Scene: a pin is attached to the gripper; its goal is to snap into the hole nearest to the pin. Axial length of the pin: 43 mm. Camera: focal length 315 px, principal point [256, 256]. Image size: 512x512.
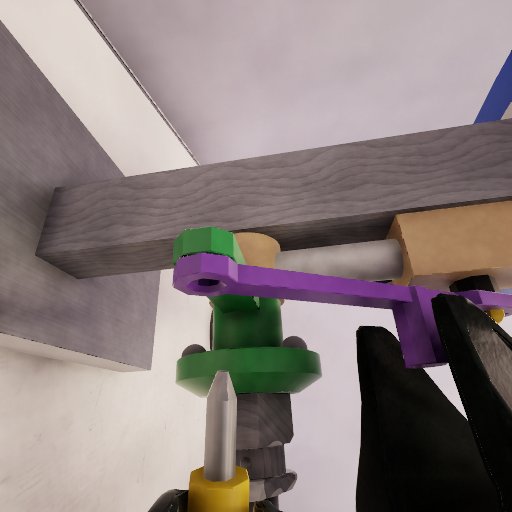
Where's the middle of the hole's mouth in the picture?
[206, 285]
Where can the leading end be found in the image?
[222, 370]
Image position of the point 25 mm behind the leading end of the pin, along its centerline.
[218, 489]
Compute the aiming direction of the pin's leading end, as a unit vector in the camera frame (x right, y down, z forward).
[0.01, -0.97, 0.25]
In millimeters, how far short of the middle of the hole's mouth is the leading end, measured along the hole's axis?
23.5 mm
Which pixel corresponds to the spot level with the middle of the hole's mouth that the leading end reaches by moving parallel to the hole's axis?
[223, 280]
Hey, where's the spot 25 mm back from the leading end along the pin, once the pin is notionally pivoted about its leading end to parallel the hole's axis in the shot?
[222, 498]
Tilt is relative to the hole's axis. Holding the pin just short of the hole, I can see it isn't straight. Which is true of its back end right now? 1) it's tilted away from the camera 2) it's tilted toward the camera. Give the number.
1
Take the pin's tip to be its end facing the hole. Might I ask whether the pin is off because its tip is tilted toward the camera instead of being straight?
Yes
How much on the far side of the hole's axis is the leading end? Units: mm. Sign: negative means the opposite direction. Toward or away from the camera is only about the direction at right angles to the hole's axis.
-4.5
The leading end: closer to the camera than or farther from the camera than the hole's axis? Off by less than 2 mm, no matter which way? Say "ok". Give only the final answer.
closer
